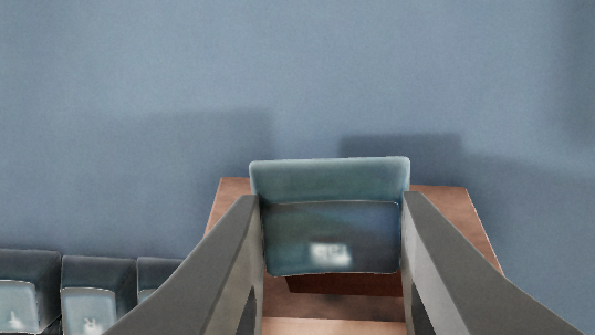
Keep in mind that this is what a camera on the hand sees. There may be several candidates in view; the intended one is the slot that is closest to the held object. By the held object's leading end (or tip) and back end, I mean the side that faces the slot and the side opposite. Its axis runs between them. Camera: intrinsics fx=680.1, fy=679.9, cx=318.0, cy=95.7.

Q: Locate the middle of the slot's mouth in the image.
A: (358, 274)

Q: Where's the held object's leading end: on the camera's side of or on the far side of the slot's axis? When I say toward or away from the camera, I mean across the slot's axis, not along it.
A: camera's side

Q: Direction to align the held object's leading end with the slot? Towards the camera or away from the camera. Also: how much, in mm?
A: away, 3.6 mm

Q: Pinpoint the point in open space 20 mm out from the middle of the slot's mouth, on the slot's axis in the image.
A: (366, 175)

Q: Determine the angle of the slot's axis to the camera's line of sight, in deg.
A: 55.8°

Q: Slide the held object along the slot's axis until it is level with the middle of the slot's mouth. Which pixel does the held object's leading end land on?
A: (330, 283)

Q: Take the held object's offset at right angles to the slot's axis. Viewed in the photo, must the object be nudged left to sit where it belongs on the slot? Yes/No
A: No

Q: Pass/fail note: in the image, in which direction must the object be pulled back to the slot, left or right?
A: Right

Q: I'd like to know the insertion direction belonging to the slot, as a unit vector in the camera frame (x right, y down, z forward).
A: [-0.05, 0.94, 0.34]

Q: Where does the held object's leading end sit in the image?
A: (332, 260)

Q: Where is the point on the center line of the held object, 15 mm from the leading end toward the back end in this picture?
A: (330, 186)

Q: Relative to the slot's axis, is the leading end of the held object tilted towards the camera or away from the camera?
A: away
